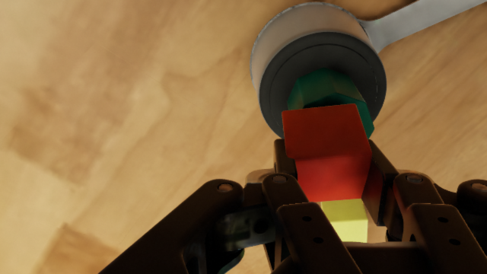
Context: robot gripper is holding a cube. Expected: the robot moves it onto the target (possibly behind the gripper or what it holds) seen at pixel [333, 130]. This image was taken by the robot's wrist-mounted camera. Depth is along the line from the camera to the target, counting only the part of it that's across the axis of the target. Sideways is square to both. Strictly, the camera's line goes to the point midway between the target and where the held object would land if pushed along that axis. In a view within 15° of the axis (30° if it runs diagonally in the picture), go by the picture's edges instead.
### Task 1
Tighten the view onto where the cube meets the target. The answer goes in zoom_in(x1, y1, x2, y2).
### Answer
zoom_in(190, 30, 420, 260)
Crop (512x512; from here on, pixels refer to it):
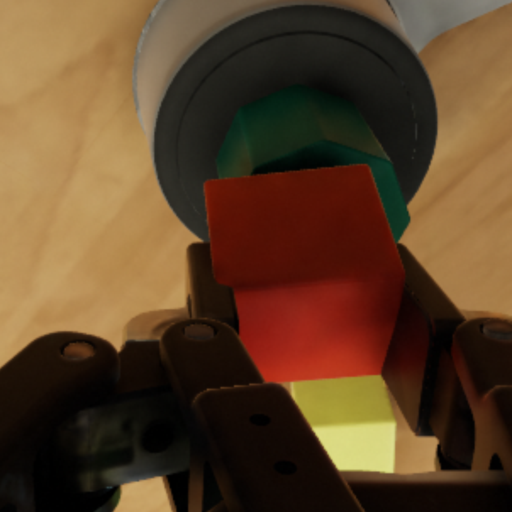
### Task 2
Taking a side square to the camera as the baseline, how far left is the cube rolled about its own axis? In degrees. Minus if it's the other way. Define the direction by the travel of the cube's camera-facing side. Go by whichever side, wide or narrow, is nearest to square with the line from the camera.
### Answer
-8
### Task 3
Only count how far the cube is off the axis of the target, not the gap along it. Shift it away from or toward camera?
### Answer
Away
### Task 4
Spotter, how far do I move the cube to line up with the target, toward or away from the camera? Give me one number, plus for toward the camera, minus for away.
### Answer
-5 mm
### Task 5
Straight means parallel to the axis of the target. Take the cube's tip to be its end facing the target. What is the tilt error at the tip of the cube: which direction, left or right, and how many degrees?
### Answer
Right, 4°
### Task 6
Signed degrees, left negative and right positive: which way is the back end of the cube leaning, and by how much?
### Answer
-4°
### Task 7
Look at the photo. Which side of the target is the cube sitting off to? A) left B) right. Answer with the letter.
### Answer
A
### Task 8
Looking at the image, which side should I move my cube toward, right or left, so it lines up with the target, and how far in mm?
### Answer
Right, 6 mm
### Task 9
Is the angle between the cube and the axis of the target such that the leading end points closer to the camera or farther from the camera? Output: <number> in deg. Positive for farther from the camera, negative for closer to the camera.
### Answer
-12
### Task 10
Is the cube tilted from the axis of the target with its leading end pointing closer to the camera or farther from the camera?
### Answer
Closer
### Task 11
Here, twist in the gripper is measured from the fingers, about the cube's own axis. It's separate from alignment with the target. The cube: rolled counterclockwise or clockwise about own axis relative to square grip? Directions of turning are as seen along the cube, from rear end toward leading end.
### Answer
Counterclockwise
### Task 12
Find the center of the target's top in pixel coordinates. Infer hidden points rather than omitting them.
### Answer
(318, 224)
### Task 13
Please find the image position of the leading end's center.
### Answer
(286, 222)
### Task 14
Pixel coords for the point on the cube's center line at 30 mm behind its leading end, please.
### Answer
(307, 325)
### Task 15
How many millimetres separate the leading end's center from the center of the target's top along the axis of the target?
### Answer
4 mm
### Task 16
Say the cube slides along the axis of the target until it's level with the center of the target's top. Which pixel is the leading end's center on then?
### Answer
(283, 213)
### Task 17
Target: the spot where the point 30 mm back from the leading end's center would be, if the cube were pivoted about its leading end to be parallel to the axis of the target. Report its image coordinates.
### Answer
(309, 299)
